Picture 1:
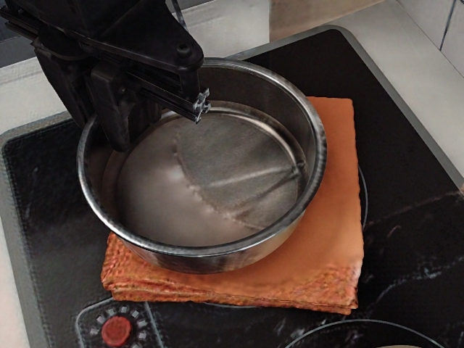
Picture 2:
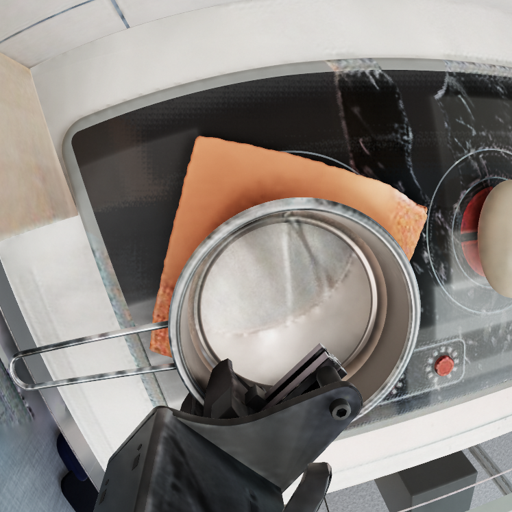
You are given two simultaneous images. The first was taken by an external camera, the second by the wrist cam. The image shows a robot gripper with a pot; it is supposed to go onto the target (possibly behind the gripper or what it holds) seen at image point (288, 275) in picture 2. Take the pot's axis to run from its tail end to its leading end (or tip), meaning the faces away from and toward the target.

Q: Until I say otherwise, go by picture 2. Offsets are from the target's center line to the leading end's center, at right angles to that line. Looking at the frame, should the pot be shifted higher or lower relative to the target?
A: Higher
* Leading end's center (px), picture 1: [206, 186]
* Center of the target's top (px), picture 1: [240, 183]
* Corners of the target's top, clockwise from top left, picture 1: [143, 87], [361, 96], [364, 307], [94, 287]
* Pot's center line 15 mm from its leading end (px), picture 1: [203, 165]
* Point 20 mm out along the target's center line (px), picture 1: [238, 155]
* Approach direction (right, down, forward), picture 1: [0.05, 0.57, 0.82]
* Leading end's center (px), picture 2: [288, 309]
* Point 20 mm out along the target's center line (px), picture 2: [297, 287]
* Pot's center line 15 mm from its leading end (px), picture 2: [295, 320]
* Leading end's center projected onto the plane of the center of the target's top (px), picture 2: [287, 307]
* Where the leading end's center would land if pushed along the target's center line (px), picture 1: [207, 189]
